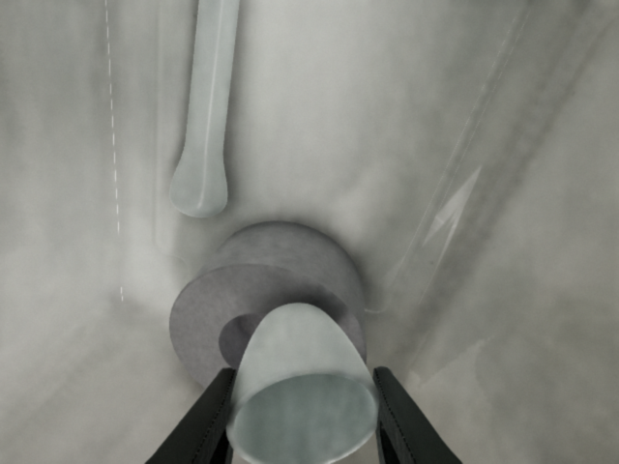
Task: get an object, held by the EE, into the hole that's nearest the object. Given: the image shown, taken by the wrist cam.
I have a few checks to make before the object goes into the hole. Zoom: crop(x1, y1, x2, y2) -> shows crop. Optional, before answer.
crop(170, 140, 470, 440)
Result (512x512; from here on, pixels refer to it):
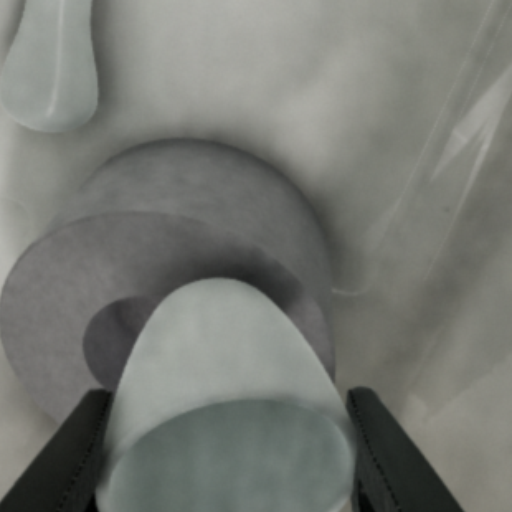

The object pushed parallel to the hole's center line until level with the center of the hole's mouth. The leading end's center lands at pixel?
[216, 309]

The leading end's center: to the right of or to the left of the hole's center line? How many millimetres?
right, 9.4 mm

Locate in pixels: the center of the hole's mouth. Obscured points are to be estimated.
[161, 360]

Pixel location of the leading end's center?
[212, 324]

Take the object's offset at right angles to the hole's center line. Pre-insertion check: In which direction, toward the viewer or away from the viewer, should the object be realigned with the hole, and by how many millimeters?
Away from the viewer, 21.5 mm

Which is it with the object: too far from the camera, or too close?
Too close to the camera, 21.5 mm.

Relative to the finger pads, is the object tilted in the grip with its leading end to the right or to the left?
left

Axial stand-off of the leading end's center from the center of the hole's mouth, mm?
4.9 mm

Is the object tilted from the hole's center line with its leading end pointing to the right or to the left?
left

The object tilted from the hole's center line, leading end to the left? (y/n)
yes

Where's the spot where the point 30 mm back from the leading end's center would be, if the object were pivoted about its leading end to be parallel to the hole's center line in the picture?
[183, 444]

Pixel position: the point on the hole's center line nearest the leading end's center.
[156, 375]

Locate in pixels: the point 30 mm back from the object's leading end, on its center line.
[228, 445]
